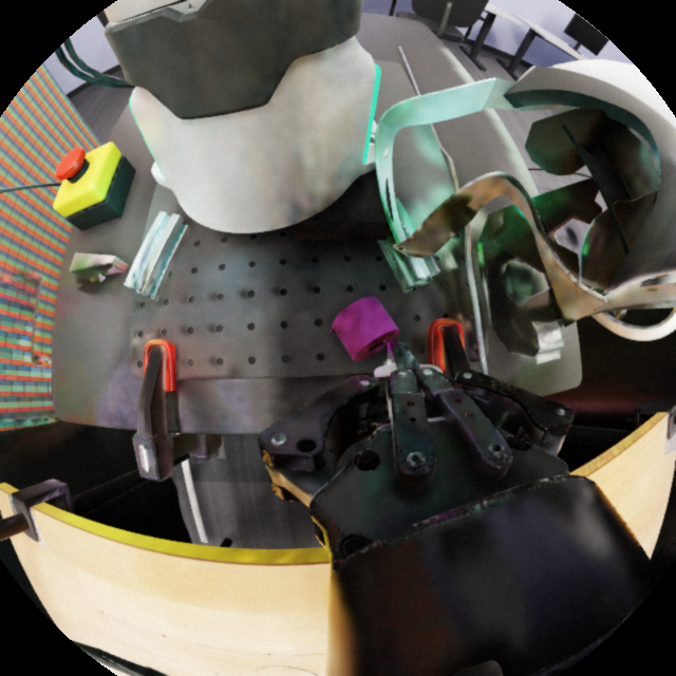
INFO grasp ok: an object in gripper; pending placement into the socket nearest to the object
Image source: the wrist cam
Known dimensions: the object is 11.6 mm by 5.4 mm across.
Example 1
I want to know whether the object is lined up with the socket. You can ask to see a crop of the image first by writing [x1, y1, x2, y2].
[330, 290, 440, 400]
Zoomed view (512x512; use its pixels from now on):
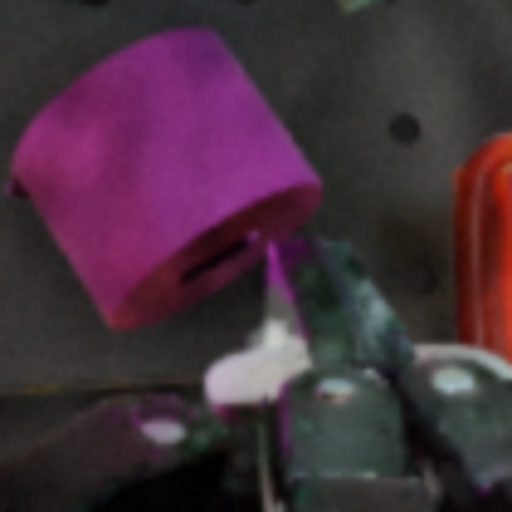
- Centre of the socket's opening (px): [218, 258]
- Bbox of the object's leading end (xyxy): [228, 301, 292, 347]
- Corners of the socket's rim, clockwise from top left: [181, 274], [258, 228], [253, 244], [178, 288]
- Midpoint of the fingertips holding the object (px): [301, 304]
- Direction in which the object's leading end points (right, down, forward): [-0.49, -0.81, 0.32]
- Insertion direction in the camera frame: [-0.50, -0.81, 0.32]
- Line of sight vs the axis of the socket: 77°
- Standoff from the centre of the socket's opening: 10.6 mm
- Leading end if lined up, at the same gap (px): [258, 321]
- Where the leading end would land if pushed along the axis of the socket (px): [220, 262]
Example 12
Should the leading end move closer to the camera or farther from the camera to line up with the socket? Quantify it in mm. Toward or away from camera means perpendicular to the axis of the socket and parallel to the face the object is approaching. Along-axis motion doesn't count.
Unclear from this view: probably between 14.0 mm closer and 1.0 mm closer. I'd look again from closer, or from another side.
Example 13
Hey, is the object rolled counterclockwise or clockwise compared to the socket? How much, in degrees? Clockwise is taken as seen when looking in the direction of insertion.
Unclear from this view: somewhere between 10° clockwise and 18° counterclockwise. I'd look again from closer, or from another side.
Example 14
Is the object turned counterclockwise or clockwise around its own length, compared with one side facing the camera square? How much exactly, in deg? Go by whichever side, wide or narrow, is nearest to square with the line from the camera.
Unclear from this view: probably between 21° clockwise and 6° counterclockwise. I'd look again from closer, or from another side.
